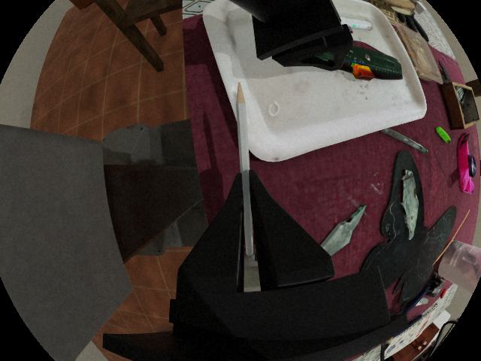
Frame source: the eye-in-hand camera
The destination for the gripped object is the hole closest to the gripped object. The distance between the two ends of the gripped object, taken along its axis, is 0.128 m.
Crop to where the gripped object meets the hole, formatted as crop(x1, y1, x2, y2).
crop(190, 210, 290, 310)
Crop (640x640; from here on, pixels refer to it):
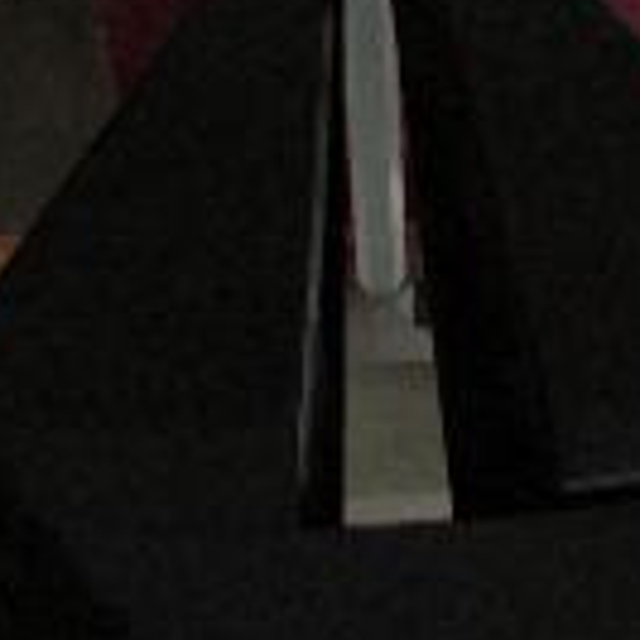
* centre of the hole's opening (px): (436, 303)
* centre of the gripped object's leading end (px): (381, 278)
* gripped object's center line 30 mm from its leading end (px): (371, 87)
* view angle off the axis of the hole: 48°
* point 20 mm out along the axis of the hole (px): (438, 179)

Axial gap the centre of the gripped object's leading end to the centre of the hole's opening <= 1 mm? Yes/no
yes
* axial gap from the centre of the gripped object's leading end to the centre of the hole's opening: 0.6 mm
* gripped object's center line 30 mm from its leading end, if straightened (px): (378, 85)
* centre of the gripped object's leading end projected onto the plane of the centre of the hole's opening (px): (381, 282)

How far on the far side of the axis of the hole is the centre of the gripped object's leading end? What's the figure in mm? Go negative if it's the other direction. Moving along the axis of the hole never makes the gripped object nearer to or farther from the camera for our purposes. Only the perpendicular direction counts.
4.2
